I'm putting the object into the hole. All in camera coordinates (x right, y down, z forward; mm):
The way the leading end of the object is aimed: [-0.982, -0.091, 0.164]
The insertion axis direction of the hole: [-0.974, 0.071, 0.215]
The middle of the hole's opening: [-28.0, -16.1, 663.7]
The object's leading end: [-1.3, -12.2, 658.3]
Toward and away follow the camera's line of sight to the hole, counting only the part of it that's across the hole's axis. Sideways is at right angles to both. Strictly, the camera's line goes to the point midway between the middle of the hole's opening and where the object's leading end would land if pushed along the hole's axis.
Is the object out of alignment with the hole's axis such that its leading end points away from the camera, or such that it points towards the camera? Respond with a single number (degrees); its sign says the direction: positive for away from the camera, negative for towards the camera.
-3

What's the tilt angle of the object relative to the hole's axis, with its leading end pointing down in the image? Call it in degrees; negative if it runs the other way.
-9

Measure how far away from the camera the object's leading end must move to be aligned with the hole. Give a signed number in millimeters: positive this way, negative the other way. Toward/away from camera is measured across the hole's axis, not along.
-0.2

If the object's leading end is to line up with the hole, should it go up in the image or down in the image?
up
